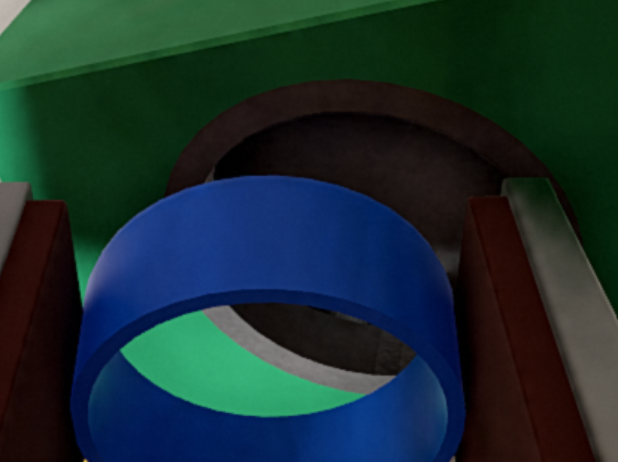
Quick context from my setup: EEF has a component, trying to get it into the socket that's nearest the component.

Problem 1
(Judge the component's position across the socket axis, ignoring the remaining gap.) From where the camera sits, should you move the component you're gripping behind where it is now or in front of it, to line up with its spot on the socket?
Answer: Behind
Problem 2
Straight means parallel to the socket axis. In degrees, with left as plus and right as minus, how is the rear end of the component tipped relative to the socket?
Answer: -12°
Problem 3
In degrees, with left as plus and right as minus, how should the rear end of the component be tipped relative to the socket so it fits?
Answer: +12°
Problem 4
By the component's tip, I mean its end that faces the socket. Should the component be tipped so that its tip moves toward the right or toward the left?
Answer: Its tip should move toward the right.
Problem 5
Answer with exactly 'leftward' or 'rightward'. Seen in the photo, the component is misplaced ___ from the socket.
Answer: leftward
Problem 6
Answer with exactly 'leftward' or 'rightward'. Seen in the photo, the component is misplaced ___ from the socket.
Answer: leftward
